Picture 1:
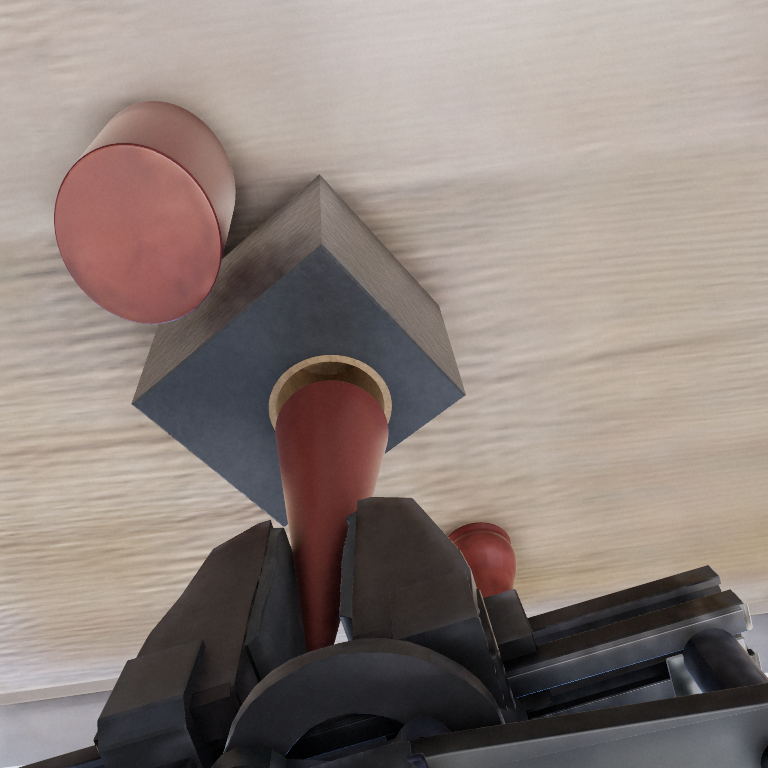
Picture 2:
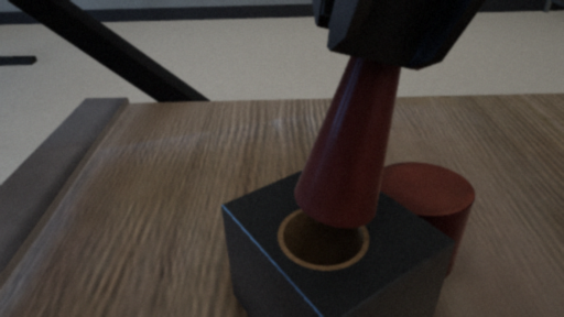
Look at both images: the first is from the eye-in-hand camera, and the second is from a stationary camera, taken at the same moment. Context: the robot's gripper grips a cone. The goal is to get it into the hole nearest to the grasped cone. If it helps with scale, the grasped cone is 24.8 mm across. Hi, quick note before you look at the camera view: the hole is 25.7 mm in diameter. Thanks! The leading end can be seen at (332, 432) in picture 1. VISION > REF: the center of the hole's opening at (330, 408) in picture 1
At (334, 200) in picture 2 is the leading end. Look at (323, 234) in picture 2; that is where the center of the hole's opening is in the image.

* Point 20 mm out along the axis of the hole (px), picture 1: (332, 458)
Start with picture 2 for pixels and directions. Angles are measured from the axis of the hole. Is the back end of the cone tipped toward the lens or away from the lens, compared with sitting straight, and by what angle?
Away from the lens, 2.7°
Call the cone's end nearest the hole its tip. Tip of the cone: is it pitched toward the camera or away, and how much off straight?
Toward, 2.7°
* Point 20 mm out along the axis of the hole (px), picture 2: (325, 185)
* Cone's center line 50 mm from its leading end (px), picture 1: (324, 555)
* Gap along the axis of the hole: 0.014 m
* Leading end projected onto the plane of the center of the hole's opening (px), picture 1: (330, 397)
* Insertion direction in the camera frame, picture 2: [0.02, 0.83, 0.55]
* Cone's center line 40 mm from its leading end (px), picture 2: (372, 74)
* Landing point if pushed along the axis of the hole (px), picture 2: (332, 235)
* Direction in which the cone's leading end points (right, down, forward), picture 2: [-0.16, 0.83, 0.53]
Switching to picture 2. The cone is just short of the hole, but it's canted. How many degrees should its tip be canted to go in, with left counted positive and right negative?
-10.4°
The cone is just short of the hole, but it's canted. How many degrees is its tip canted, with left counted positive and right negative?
+10.4°
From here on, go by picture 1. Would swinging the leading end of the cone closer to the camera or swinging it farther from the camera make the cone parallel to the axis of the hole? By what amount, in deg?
Closer, 10.5°
